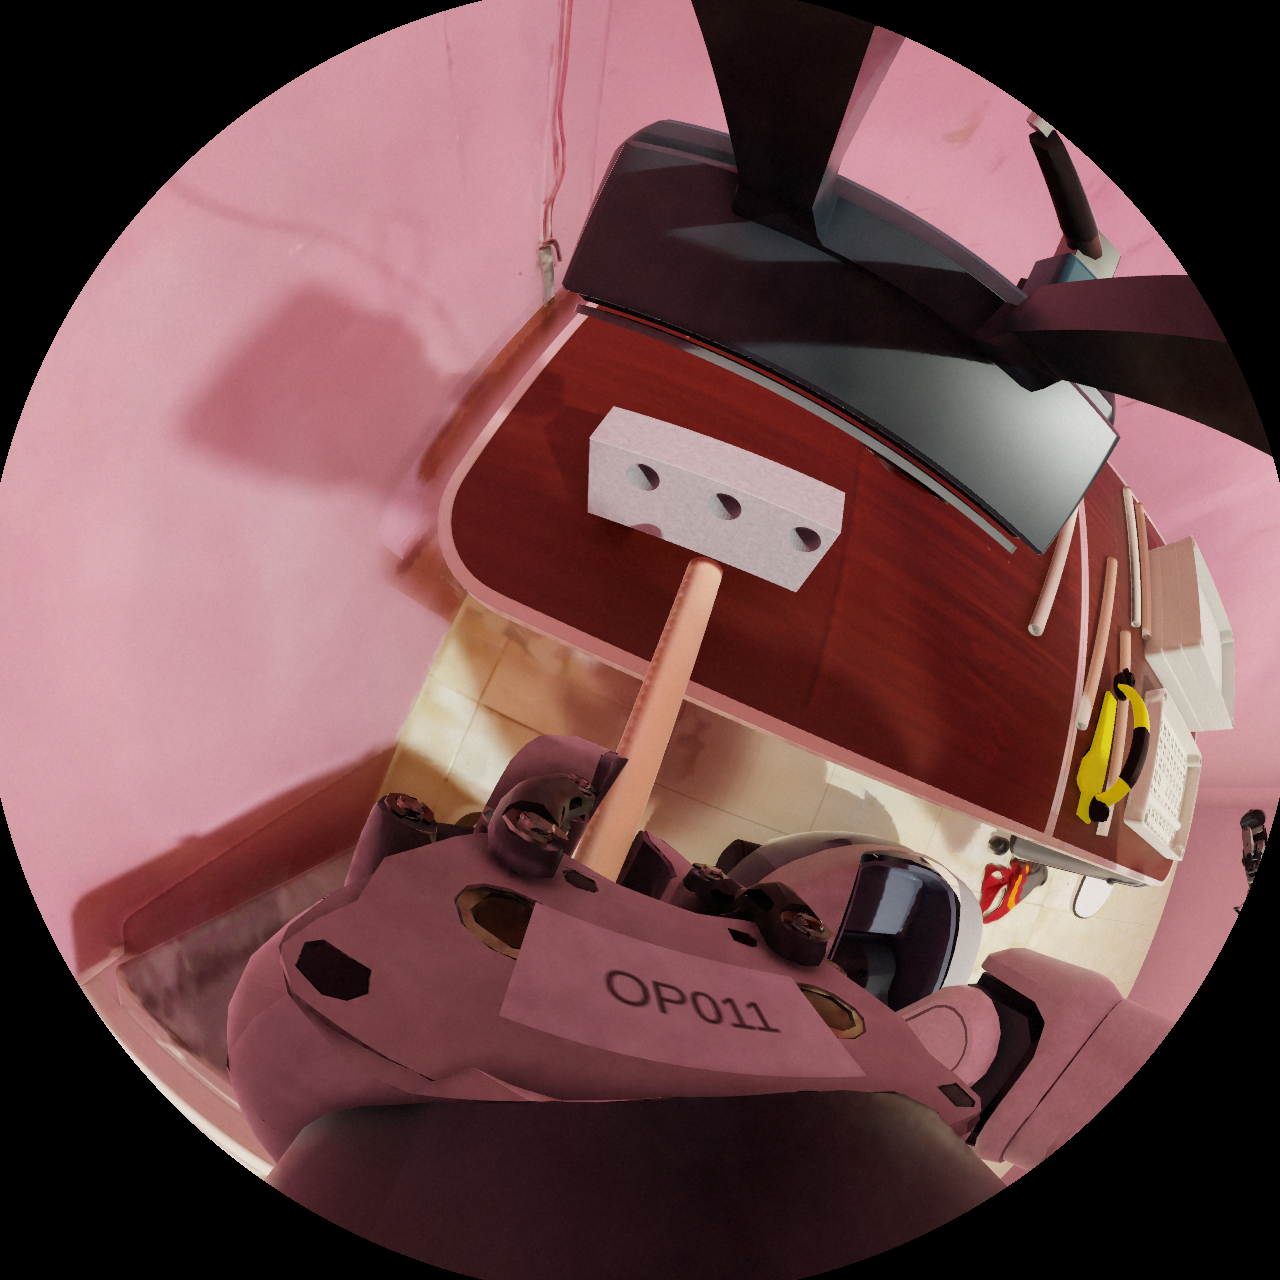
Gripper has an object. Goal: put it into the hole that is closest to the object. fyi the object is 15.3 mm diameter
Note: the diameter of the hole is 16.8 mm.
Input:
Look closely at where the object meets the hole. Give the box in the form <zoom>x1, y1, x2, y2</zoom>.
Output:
<zoom>550, 460, 790, 700</zoom>
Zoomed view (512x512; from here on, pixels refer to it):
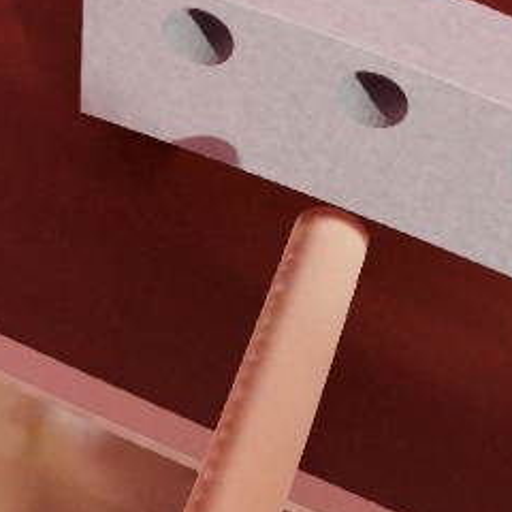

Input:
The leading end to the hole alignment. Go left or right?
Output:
left

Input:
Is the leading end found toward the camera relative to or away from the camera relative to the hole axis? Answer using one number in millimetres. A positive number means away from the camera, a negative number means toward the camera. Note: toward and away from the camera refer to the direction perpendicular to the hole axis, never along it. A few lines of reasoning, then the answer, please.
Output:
Leading end at [331, 234], hole at [371, 100]
Gap along the axis ≈ 34.9 mm
Pushed straight in, it lands at [374, 117]
Its miss has a component of 15.3 px away from the camera
Scale that way ≈ 3.11 px/mm
Offset = 15.3 / 3.11 = 4.9 mm
Answer: +4.9

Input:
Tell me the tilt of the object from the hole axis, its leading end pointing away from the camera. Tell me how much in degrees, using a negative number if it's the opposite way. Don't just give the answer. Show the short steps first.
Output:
If it were straight, the object would be seen about 54° from end-on
It's seen about 48° from end-on
Its rear end leans 54 - 48 = 6° toward the camera, so its leading end points away from the camera
Answer: +6

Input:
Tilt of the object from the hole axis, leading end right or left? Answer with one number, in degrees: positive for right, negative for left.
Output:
-1
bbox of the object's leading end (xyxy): [295, 206, 368, 260]
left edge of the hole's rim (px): [334, 86]
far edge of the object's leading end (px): [322, 257]
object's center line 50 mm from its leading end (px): [259, 438]
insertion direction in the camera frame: [0.36, -0.83, 0.43]
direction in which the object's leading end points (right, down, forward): [0.33, -0.79, 0.52]
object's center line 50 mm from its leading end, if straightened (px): [250, 448]
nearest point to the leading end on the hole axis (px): [327, 217]
